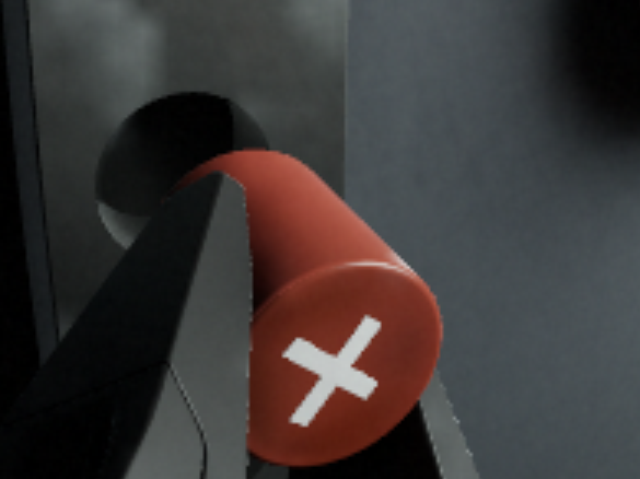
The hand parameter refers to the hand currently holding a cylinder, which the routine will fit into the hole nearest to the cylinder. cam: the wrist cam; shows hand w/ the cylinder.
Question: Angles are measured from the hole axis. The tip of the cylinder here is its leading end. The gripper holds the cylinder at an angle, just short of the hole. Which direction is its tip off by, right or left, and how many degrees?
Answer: Left, 2 degrees
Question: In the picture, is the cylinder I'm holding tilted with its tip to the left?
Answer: Yes
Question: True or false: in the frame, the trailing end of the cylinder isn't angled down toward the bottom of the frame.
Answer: False
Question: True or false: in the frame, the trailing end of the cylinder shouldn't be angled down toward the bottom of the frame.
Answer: True
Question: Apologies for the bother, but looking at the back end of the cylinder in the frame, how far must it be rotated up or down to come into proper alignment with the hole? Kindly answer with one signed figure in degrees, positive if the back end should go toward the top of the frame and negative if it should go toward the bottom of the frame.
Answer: +3°
